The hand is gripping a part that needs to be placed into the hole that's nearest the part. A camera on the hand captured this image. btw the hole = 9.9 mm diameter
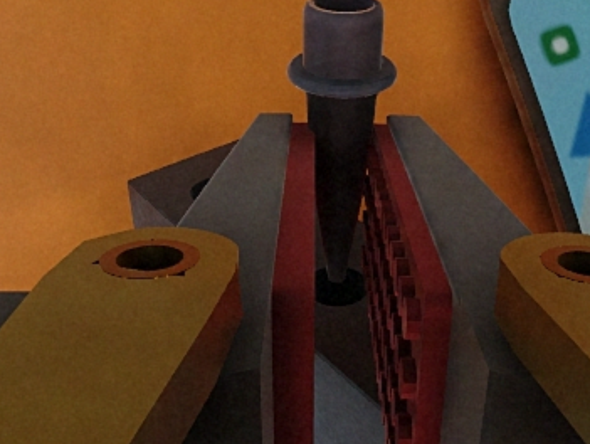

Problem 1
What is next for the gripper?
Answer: Shift the part 5.5 mm away from the viewer. Then push it straight in.
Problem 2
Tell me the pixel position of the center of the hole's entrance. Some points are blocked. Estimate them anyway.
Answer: [336, 285]
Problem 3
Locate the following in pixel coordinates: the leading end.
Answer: [336, 279]
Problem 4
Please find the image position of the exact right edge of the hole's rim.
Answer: [368, 286]
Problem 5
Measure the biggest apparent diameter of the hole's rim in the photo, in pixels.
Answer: 64 px
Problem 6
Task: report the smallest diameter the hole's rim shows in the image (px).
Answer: 40 px
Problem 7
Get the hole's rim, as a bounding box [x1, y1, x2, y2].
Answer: [304, 266, 368, 306]
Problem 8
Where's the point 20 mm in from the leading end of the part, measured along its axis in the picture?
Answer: [339, 159]
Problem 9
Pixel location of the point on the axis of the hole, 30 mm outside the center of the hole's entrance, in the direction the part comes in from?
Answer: [341, 112]
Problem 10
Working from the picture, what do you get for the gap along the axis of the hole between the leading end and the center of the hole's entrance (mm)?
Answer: 5.6 mm
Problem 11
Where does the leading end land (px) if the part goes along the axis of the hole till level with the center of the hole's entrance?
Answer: [335, 308]
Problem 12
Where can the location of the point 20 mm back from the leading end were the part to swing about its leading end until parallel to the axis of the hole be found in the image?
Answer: [339, 160]
